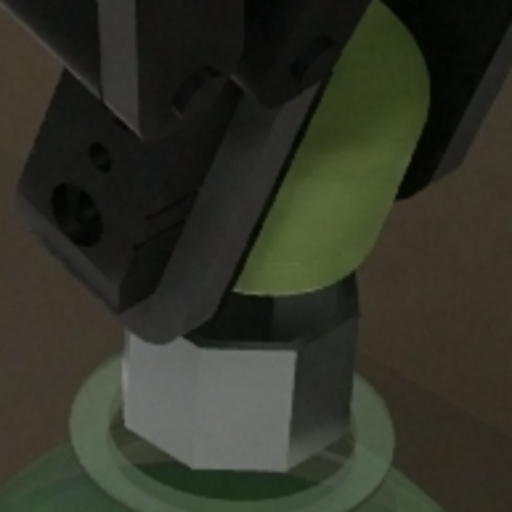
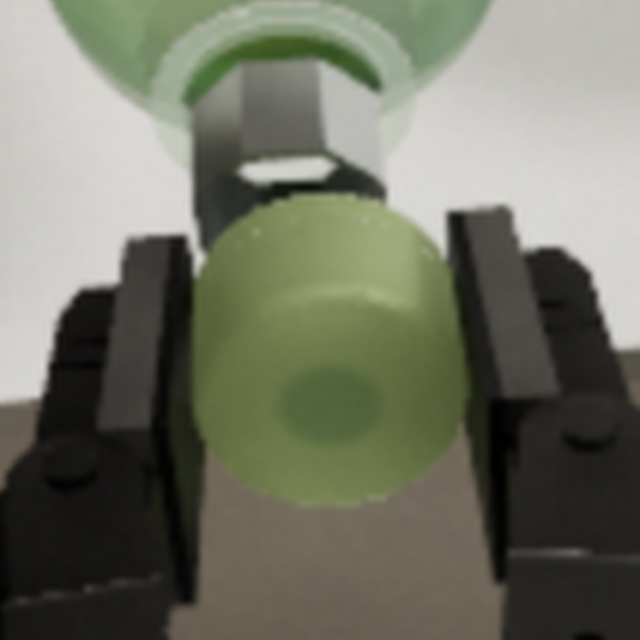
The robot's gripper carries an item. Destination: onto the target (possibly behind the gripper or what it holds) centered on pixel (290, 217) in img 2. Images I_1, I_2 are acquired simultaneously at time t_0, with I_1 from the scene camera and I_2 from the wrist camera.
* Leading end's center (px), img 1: [236, 180]
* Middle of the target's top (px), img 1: [243, 282]
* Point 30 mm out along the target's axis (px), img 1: [263, 27]
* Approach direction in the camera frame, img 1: [-0.01, 0.82, 0.57]
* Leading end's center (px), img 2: [323, 305]
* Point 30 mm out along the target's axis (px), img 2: [305, 431]
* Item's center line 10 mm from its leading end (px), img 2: [327, 359]
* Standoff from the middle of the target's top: 13.8 mm
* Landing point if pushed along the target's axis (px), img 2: [315, 212]
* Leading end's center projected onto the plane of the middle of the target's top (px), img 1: [227, 296]
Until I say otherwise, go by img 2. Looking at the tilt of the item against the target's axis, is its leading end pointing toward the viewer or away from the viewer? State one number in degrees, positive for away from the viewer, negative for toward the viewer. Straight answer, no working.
17
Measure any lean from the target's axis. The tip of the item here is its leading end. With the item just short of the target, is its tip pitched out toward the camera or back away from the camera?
Back away from the camera
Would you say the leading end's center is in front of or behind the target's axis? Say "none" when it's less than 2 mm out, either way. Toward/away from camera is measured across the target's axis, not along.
none
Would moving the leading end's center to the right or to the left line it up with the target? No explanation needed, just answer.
Left
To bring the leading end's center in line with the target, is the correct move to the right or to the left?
Left
